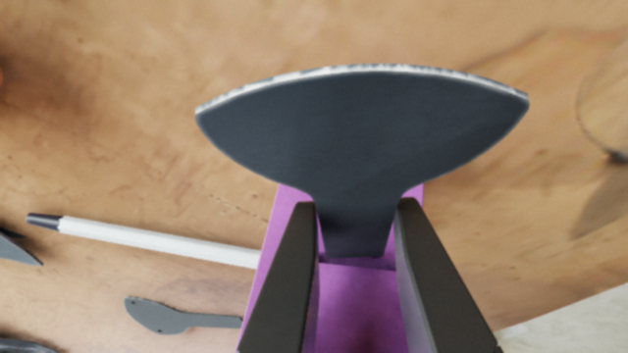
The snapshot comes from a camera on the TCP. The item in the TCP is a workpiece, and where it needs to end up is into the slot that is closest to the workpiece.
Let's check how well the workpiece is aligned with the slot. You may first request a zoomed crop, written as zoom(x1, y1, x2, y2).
zoom(200, 3, 550, 353)
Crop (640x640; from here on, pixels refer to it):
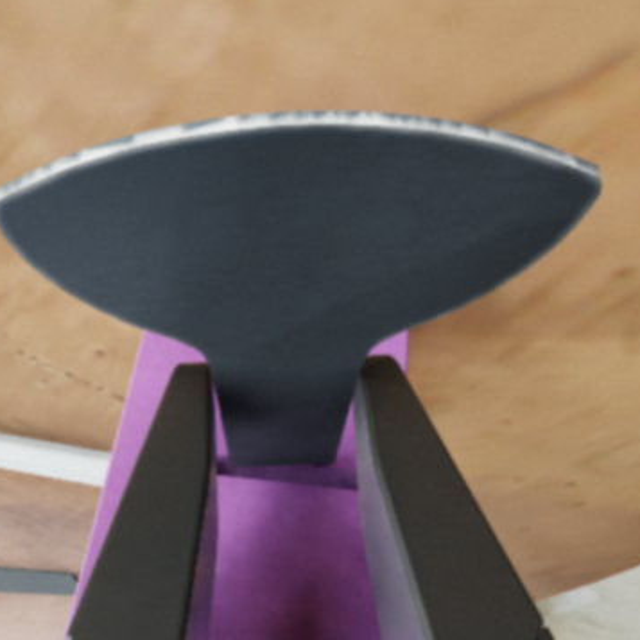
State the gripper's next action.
Swing the workpiece's rear end 12° further from the camera, pivoting on its leading end. Turn it 9° clockwise, as seen from its rear end. Move the workpiece 1.6 mm nearer to the camera. Then guide it straight in.
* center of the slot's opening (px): (285, 472)
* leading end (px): (282, 461)
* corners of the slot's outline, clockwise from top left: (211, 454), (362, 470), (361, 491), (208, 473)
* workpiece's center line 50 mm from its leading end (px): (289, 278)
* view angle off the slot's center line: 31°
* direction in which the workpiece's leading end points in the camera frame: [0.05, 0.46, 0.89]
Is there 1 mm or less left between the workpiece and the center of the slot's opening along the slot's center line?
yes
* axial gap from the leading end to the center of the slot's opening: 0.2 mm
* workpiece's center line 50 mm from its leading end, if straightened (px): (281, 188)
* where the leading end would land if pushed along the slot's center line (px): (282, 462)
